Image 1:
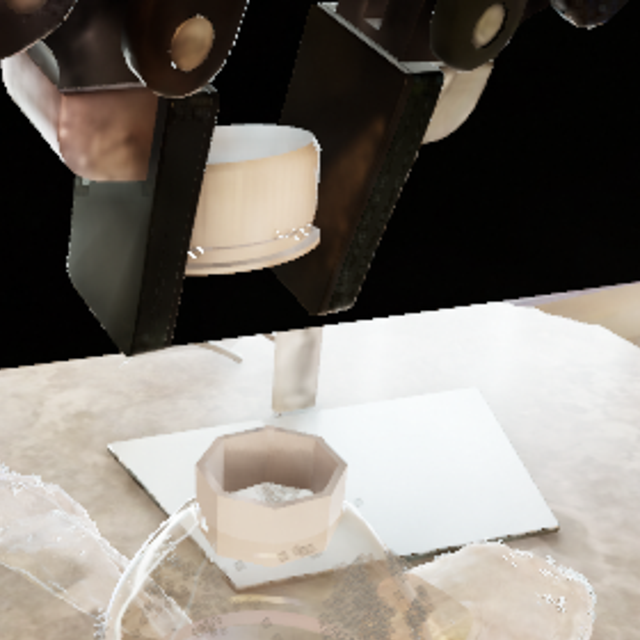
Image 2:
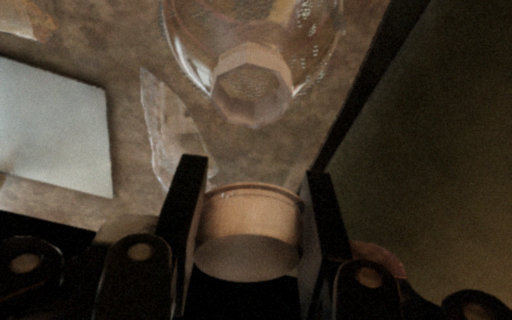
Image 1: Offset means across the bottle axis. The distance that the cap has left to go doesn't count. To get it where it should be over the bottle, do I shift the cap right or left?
right
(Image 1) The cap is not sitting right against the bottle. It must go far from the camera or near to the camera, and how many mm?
Near to the camera, by 10.1 mm.
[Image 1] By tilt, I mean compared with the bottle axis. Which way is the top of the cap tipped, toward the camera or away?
away
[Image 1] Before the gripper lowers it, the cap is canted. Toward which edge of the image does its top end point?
Left
